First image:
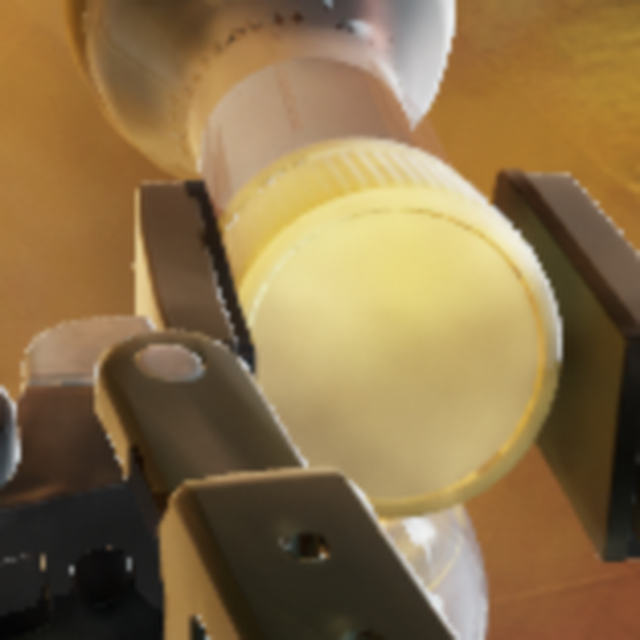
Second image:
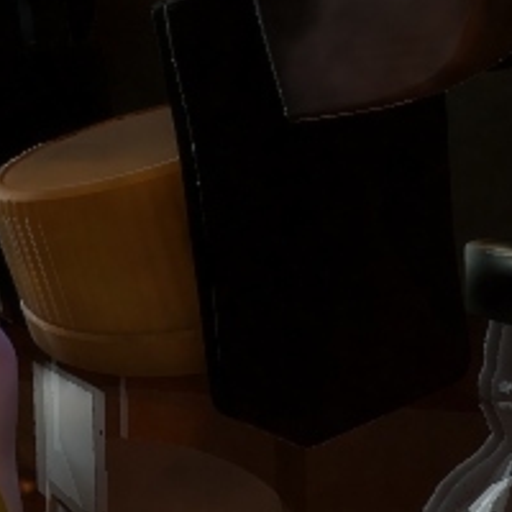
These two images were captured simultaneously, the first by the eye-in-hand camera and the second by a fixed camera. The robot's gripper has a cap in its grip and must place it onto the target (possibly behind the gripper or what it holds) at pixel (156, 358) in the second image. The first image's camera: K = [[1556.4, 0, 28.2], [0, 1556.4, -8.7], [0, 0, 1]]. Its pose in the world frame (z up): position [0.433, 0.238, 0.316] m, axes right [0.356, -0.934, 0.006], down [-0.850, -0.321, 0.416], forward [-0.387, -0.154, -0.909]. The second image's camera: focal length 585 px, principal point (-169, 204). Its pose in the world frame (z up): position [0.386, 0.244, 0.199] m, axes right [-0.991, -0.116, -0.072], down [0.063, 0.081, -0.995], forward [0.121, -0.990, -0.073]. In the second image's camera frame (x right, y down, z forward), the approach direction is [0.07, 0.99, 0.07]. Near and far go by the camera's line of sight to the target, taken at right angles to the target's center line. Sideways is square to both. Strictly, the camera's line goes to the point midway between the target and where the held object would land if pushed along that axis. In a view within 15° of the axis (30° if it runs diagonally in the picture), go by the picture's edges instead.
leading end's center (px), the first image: (353, 294)
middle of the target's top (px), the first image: (338, 234)
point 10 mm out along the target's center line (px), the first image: (356, 288)
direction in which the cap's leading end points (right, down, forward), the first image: [0.02, -0.11, 0.99]
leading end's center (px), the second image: (171, 296)
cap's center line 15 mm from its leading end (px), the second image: (136, 181)
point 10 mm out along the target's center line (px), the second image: (153, 275)
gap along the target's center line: 7.0 mm
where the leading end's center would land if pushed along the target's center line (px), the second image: (172, 353)
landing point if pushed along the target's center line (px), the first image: (340, 256)
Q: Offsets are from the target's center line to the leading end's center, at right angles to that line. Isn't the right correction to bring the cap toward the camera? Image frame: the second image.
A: Yes
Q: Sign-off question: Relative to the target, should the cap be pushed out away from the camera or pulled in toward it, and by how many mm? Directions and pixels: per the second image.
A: In toward the camera, 2.4 mm
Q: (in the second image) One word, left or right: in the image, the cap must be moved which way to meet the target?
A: left
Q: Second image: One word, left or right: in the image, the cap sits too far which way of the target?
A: right
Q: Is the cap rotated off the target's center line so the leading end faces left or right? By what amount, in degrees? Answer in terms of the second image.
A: 12° right
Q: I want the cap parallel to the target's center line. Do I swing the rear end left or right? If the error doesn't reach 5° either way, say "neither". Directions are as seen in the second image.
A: right
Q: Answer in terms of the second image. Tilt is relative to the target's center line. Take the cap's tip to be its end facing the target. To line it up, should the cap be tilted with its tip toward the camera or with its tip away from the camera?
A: Tilt it 14° with its tip toward the camera.
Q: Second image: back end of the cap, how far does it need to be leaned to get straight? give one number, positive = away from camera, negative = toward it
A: +14°
